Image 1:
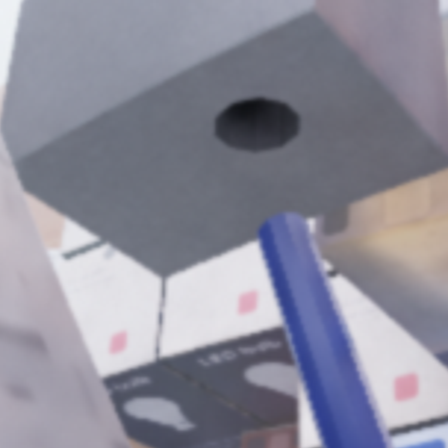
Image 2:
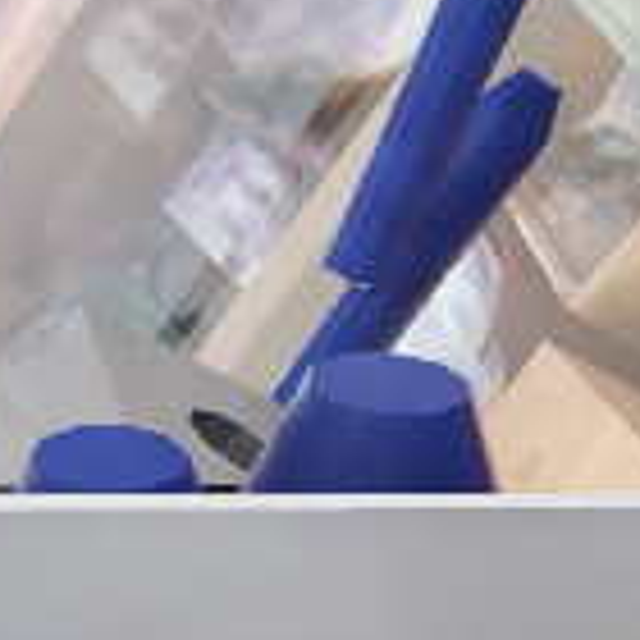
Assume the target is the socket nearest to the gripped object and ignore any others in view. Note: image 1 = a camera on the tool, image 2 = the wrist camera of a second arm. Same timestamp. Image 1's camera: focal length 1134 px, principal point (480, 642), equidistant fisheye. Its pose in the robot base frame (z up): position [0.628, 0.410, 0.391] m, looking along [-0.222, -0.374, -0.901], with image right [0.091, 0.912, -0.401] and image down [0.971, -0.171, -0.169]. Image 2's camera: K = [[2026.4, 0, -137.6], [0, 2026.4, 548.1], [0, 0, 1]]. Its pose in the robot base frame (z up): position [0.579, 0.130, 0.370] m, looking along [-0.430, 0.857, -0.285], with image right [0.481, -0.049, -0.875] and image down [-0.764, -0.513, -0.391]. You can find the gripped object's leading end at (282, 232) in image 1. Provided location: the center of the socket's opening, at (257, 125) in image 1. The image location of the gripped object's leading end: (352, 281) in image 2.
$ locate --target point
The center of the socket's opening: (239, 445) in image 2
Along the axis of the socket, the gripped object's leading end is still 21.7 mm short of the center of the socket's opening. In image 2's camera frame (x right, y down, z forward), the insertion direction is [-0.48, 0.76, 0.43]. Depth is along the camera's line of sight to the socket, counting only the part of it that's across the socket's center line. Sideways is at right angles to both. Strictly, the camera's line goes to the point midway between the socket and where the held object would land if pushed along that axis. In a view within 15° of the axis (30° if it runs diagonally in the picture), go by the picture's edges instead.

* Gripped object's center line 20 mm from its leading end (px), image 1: (315, 327)
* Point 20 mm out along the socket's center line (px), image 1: (257, 227)
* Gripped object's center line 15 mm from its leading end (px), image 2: (410, 154)
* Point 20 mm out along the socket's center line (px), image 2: (341, 302)
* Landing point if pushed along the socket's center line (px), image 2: (242, 435)
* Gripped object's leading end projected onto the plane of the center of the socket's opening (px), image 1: (281, 121)
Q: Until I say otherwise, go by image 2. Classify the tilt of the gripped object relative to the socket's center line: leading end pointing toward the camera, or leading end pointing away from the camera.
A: Toward
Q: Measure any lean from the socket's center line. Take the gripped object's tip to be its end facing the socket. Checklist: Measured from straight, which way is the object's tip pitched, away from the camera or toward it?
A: The tip is pitched 14° toward the camera.
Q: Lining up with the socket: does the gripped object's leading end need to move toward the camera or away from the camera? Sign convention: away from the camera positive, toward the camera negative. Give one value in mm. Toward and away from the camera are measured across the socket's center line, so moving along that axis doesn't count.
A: -3.9
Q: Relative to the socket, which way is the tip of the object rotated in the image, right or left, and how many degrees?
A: Right, 11 degrees
